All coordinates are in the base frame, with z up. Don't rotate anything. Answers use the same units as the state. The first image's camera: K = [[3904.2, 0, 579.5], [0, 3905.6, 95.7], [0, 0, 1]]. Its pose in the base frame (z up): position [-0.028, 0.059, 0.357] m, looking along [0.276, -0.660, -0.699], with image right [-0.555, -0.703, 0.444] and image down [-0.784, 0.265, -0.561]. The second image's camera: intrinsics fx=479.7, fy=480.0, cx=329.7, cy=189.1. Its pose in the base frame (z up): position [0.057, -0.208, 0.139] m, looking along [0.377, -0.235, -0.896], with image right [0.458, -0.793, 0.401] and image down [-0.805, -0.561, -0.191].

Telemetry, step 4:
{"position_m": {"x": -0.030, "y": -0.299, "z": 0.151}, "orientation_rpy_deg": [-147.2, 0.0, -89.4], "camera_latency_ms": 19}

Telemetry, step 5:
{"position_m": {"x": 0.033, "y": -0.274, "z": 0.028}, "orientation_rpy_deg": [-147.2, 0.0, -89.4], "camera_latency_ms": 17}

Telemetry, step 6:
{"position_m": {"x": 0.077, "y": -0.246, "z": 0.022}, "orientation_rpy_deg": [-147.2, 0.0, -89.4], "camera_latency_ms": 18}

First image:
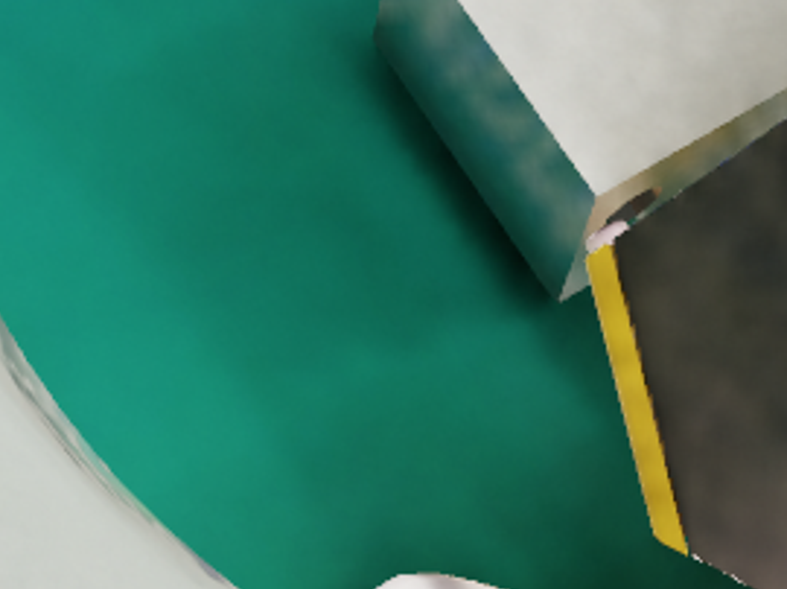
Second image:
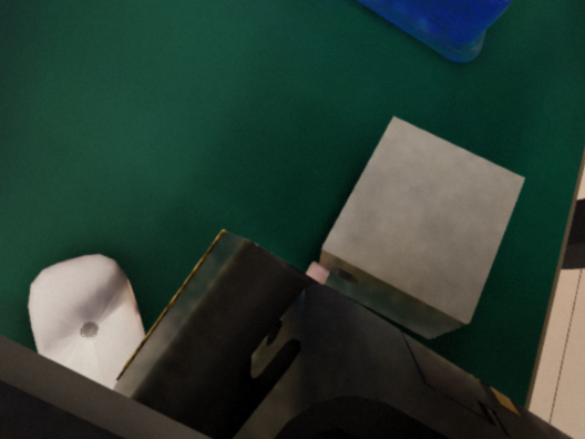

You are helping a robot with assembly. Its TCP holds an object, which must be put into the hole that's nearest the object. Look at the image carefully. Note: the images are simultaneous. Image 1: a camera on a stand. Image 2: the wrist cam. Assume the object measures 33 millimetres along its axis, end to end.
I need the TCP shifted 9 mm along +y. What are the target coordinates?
{"x": 0.077, "y": -0.237, "z": 0.022}
